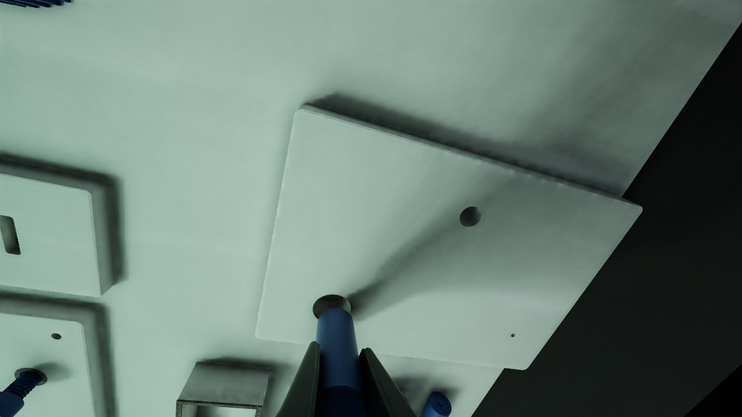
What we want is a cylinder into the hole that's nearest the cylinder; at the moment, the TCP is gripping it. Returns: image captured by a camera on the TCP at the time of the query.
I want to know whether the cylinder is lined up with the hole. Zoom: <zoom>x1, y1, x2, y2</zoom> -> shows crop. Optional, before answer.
<zoom>230, 247, 400, 417</zoom>
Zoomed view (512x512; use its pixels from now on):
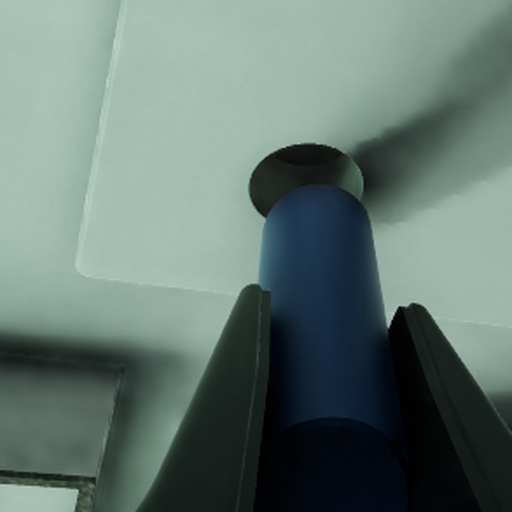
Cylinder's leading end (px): (317, 235)
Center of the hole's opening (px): (306, 188)
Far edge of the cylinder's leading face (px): (316, 287)
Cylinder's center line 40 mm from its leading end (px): (323, 429)
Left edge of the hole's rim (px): (249, 189)
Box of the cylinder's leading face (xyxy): [261, 182, 371, 287]
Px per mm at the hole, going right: 6.7
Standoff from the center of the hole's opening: 5 mm
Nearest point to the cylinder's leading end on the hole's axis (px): (305, 214)
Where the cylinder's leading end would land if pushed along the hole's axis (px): (317, 208)
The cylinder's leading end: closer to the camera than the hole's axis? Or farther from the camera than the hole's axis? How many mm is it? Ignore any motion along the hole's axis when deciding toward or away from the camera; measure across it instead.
Farther, 4 mm
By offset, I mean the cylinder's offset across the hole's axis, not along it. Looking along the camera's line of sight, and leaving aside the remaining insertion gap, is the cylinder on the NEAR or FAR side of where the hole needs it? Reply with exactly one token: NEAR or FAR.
FAR
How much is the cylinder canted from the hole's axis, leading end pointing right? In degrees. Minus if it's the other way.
-1
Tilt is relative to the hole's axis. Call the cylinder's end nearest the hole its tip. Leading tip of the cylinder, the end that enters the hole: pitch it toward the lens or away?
Toward the lens
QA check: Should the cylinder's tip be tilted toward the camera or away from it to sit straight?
The tip should be tilted 20° toward the camera.
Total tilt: 20°
